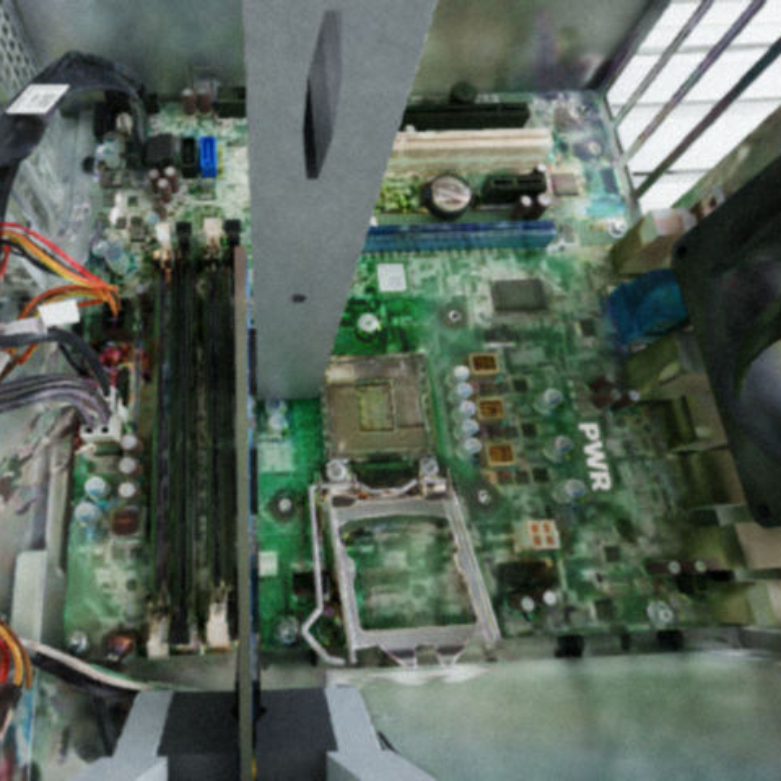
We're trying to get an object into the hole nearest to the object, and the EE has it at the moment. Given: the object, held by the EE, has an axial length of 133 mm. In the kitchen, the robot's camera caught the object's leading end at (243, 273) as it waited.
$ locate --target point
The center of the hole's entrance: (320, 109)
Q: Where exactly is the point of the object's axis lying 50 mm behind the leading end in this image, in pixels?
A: (248, 641)
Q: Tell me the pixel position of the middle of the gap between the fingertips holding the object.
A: (250, 732)
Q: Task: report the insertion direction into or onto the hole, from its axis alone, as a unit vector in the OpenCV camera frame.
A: [-0.04, -0.95, 0.32]
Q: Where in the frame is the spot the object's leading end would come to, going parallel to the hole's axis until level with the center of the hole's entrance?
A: (238, 106)
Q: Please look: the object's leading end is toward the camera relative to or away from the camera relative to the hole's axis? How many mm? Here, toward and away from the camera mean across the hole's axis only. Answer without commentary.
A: Toward, 1.9 mm
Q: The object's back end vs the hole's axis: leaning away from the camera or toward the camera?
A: Away
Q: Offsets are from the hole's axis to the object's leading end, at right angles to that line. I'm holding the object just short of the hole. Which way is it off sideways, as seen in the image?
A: Left.
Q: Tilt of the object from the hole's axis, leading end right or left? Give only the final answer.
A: Right
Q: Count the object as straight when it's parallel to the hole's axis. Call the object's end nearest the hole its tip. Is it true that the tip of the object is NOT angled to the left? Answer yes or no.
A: yes
